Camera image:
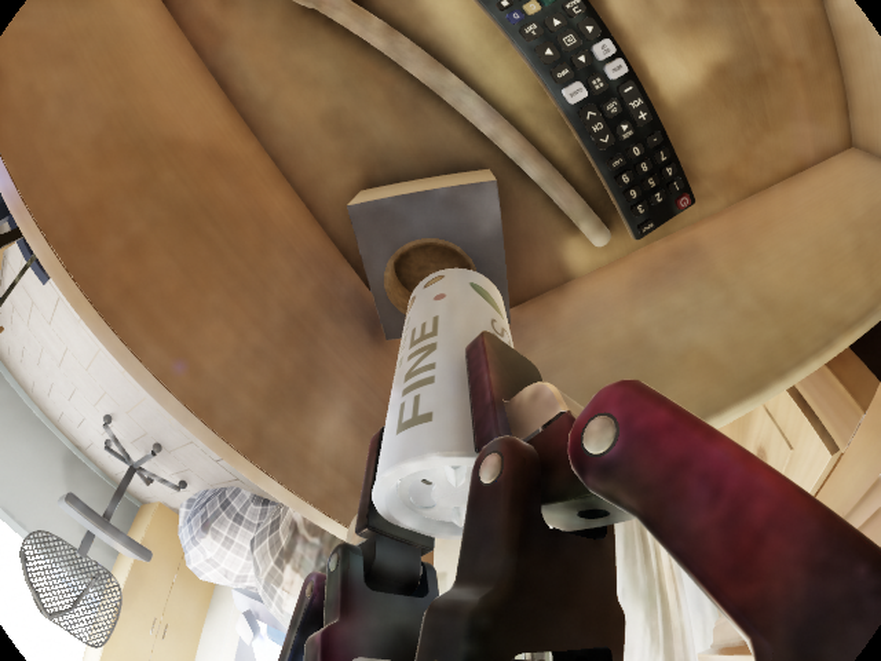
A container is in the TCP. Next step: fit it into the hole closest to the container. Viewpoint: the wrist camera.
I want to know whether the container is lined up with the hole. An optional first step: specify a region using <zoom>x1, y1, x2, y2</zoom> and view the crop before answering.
<zoom>240, 90, 720, 570</zoom>
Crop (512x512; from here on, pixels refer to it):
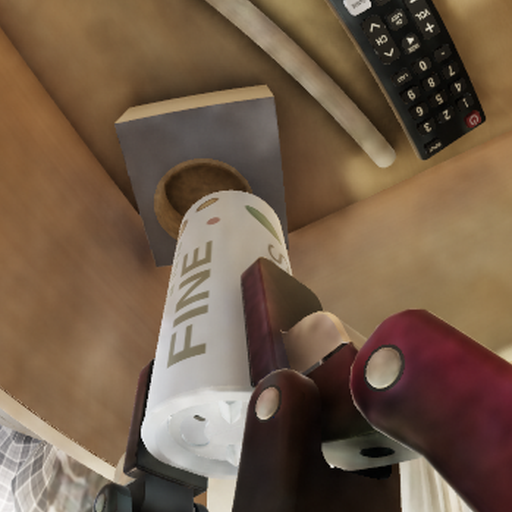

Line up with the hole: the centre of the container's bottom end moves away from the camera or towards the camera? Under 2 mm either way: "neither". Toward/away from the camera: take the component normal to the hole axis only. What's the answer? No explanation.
neither

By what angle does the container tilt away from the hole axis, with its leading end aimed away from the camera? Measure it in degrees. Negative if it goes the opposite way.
1

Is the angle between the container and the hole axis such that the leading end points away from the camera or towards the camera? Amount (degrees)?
1° away

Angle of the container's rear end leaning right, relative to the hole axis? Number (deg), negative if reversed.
-1

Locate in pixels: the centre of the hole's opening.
(203, 205)

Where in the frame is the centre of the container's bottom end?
(230, 234)

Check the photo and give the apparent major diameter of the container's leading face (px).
99

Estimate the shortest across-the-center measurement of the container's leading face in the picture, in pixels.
86

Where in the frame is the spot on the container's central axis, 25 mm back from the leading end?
(231, 271)

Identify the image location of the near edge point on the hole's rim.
(204, 162)

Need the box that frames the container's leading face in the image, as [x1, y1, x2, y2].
[180, 188, 280, 275]

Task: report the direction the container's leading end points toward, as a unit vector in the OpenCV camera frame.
[0.03, -0.55, 0.84]

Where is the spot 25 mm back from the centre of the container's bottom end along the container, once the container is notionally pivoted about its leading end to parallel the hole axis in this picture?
(231, 272)

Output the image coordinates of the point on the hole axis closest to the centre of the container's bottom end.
(201, 232)

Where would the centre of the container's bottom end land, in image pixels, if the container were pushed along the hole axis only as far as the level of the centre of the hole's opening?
(229, 208)
